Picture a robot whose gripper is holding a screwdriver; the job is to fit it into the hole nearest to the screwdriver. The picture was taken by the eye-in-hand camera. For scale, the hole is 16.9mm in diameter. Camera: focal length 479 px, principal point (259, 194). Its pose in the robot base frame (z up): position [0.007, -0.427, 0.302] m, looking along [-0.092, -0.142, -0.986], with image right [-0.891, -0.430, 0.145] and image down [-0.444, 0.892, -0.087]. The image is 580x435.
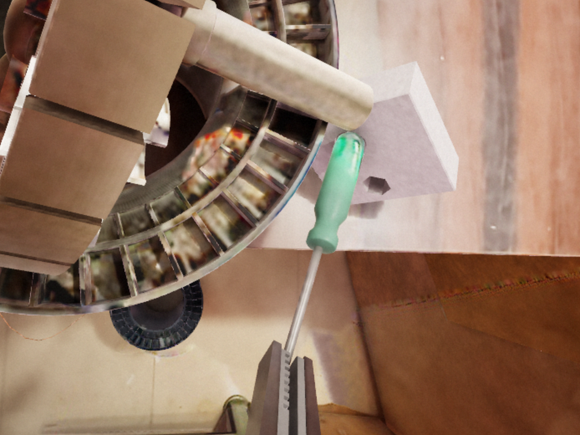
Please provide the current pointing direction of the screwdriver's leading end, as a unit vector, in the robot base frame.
[0.03, -0.92, -0.39]
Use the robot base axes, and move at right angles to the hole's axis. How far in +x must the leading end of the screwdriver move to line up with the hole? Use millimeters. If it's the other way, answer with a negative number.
-2
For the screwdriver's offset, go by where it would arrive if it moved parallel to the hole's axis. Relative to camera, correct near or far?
Far
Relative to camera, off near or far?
Near
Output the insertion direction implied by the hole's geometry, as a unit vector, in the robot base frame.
[0.00, -0.89, -0.46]
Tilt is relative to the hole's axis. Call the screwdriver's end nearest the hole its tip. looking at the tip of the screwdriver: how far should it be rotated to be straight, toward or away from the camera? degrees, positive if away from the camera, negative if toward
+5°
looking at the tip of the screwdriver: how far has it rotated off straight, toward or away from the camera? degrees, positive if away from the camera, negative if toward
-5°
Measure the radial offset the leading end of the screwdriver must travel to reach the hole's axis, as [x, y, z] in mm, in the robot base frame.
[-1.7, 2.7, -5.2]
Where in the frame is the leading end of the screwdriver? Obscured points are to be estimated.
(352, 138)
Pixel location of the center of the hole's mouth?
(350, 143)
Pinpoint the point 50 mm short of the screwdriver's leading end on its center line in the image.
(329, 218)
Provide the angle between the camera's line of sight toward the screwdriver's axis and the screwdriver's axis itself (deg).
49°
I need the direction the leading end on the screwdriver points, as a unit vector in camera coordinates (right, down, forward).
[0.31, -0.80, 0.51]
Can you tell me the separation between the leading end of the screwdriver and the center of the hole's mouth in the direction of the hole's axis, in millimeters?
2 mm
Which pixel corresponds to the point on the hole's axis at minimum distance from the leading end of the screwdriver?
(349, 146)
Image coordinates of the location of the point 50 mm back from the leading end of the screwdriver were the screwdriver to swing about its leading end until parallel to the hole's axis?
(329, 213)
